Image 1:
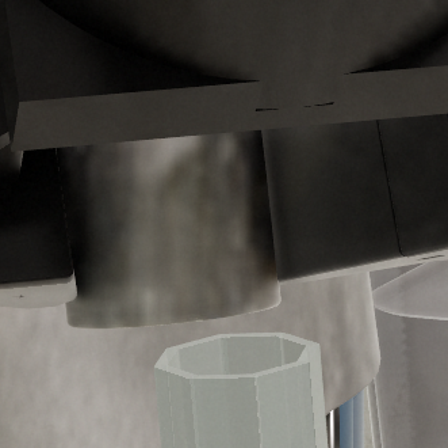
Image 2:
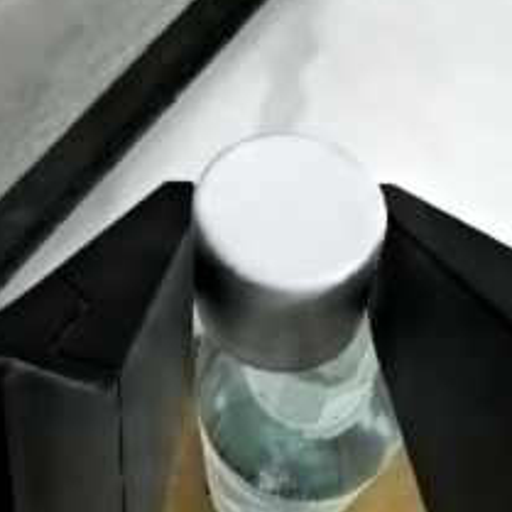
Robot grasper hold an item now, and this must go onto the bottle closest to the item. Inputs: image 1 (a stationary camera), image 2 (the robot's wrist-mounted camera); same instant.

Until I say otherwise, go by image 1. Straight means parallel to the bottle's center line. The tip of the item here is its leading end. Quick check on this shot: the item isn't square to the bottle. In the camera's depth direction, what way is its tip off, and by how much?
Toward the camera, 10°
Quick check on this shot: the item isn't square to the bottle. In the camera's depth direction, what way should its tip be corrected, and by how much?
Away from the camera, 10°
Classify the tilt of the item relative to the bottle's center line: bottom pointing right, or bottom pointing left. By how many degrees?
right, 1°
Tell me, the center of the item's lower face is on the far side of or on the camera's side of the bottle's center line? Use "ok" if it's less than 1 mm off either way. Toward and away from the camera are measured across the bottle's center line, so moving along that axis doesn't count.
far side
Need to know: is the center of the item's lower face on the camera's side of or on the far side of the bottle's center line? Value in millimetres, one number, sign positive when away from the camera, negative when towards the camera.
3.2
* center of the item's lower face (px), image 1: (174,314)
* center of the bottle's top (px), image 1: (237,355)
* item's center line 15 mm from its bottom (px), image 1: (160,175)
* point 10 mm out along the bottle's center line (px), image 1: (229,264)
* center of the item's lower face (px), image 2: (278,293)
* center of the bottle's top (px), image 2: (320,332)
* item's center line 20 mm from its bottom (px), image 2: (288,207)
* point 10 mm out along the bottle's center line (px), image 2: (328,309)
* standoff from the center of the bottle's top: 4.2 mm
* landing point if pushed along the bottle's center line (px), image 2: (277,303)
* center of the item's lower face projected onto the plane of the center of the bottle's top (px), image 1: (178,352)
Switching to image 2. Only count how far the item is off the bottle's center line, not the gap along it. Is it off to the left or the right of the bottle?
left
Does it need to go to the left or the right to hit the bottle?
right
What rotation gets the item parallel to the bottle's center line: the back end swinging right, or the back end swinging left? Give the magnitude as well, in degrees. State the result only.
right, 2°
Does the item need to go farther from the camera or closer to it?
Closer to the camera, by 2.4 mm.
